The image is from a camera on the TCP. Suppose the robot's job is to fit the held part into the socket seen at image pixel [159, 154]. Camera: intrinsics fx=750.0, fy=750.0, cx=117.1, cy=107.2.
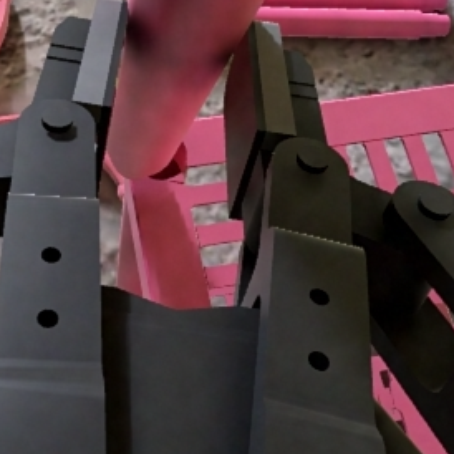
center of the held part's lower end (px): (135, 156)
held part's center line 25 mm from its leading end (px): (140, 141)
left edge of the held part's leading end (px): (111, 152)
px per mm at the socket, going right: 2.6
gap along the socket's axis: 4.3 mm
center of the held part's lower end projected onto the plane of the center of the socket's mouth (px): (134, 161)
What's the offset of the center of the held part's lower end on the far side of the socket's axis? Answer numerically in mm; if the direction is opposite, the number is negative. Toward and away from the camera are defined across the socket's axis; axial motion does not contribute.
-4.3
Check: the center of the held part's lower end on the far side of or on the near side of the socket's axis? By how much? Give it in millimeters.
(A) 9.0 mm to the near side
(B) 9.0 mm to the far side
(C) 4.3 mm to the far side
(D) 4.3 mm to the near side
D
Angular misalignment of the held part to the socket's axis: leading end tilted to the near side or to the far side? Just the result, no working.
far side
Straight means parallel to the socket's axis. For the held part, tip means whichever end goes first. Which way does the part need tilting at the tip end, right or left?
Right
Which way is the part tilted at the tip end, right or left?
Left
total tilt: 11 degrees
